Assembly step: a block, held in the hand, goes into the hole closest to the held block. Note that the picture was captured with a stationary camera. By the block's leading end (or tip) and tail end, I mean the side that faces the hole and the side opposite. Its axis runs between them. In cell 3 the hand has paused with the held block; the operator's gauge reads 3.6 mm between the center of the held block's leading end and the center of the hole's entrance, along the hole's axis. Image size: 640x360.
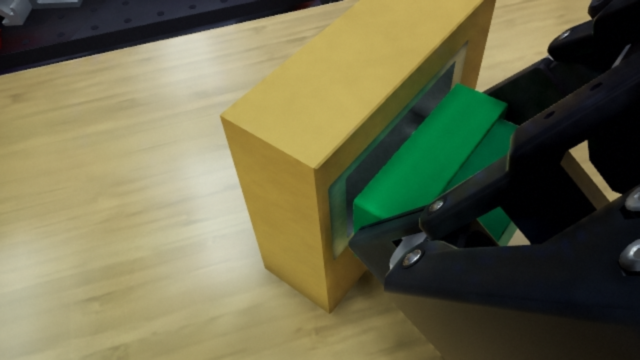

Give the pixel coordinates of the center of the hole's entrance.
(402, 148)
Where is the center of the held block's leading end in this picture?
(406, 167)
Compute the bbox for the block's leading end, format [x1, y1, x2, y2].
[352, 81, 458, 256]
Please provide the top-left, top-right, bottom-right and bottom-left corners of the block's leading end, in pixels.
(458, 81), (446, 143), (353, 256), (352, 201)
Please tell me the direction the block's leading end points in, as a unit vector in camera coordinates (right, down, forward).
[-0.79, -0.44, 0.42]
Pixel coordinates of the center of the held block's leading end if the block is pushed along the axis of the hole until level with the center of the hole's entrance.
(397, 163)
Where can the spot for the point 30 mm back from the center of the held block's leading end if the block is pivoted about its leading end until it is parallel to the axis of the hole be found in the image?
(487, 209)
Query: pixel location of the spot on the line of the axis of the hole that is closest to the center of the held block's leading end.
(411, 152)
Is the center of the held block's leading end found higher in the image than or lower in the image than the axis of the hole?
lower
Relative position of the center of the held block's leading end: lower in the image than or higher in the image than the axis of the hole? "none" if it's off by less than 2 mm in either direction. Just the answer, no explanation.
lower
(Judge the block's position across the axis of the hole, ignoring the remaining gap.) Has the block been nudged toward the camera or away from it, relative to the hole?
Away from it
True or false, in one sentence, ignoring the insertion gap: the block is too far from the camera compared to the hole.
True, it is too far from the camera.
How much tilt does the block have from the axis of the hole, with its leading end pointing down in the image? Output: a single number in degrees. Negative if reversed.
1
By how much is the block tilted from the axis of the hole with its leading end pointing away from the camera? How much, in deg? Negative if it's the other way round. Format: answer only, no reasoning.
0
